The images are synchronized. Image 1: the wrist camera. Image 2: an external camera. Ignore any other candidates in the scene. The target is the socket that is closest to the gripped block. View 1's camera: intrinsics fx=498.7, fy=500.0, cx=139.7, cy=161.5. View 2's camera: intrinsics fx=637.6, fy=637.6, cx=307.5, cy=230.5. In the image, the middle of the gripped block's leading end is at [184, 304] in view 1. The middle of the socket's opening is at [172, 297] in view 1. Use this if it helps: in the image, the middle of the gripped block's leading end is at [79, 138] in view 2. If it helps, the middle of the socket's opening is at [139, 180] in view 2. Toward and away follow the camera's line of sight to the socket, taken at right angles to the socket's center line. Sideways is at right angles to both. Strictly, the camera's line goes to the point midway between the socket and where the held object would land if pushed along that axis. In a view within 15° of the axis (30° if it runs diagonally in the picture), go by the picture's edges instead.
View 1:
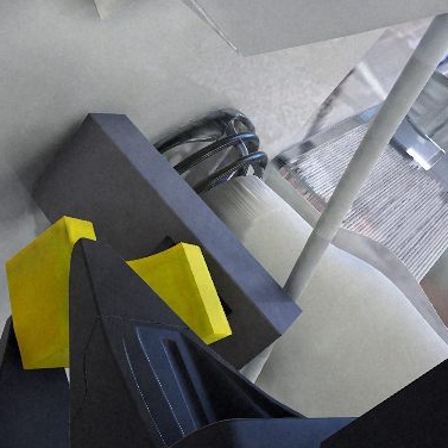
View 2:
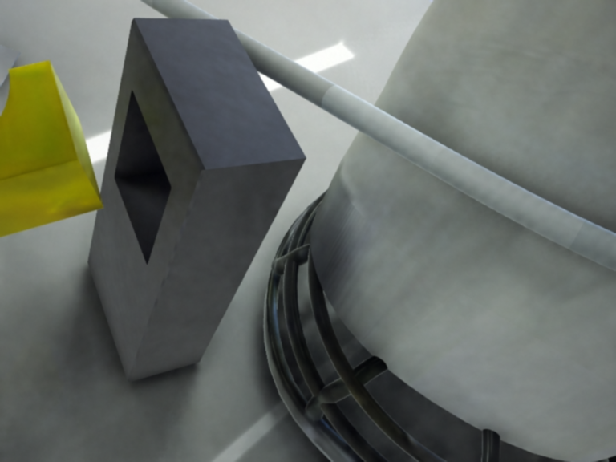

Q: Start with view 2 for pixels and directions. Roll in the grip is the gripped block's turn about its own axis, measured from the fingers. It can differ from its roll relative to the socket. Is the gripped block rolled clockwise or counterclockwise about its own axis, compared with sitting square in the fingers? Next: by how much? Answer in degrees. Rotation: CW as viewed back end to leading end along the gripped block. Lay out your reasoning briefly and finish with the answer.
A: Across its leading end, its midline runs from [67, 94] to [92, 184]
Square in the fingers, that would run from [69, 100] to [90, 179]
So it's rolled about 10° clockwise
=> Clockwise, 10 degrees
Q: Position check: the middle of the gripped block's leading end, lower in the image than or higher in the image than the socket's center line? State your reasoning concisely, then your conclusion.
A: Leading end at [79, 138], socket at [139, 180]
Gap along the axis ≈ 14.1 mm
Pushed straight in, it lands at [131, 134]
Its miss has a component of 46.7 px up in the image
Scale that way ≈ 3.61 px/mm
Offset = 46.7 / 3.61 = 12.9 mm
=> Higher
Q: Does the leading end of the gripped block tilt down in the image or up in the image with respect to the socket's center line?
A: Up
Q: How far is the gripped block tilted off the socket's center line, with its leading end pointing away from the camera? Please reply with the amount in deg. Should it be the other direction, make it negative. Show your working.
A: If it were straight, the gripped block would be seen about 76° from end-on
It's seen about 95° from end-on
Its back end leans 95 - 76 = 19° farther from the camera, so its leading end points closer to the camera
=> -19
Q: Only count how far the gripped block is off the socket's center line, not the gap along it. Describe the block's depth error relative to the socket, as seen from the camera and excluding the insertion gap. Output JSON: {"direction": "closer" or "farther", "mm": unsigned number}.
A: {"direction": "farther", "mm": 2.1}
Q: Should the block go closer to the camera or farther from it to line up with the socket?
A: Closer
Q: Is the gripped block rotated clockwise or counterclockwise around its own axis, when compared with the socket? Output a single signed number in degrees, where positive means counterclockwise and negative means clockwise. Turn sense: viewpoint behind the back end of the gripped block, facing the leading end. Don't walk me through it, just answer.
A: -11
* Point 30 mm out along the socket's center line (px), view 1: [129, 322]
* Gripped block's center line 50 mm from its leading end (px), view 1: [75, 295]
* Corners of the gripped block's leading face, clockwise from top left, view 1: [143, 280], [198, 243], [232, 333], [169, 366]
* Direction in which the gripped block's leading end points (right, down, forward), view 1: [0.68, 0.25, 0.69]
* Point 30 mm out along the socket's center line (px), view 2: [25, 194]
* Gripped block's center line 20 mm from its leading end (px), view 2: [2, 158]
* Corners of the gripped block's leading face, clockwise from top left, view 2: [50, 59], [81, 124], [104, 208], [77, 156]
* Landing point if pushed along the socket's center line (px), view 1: [201, 293]
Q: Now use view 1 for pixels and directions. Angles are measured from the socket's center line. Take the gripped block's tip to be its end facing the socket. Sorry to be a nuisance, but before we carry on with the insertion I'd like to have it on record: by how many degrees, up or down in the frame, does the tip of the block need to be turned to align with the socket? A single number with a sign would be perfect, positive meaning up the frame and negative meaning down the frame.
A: +21°
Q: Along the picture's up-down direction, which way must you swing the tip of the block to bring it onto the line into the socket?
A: Upward
